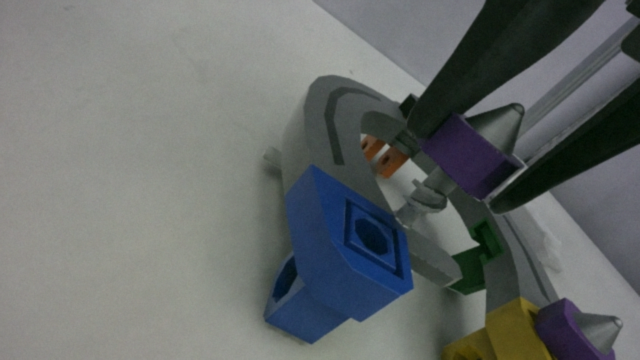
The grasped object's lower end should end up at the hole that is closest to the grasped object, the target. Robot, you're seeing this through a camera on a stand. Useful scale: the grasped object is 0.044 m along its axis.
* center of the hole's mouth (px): (373, 234)
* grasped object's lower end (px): (396, 225)
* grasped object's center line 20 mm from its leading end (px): (445, 177)
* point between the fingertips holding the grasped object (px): (461, 160)
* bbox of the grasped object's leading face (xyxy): [387, 217, 404, 233]
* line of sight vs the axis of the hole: 59 degrees
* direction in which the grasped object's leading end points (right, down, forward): [-0.55, 0.70, 0.46]
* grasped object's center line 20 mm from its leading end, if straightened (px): (448, 181)
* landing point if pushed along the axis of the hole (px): (388, 231)
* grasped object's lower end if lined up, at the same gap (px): (381, 227)

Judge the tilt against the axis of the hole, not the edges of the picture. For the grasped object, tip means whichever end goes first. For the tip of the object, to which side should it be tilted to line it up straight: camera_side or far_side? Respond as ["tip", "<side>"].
["tip", "far_side"]

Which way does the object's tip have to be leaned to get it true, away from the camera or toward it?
Away

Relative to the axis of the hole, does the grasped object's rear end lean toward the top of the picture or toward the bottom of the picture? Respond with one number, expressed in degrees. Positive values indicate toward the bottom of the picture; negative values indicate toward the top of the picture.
-4

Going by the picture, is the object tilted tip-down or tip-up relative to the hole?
tip-down

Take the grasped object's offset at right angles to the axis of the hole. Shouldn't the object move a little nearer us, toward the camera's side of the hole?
Yes

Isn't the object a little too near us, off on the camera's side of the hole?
No
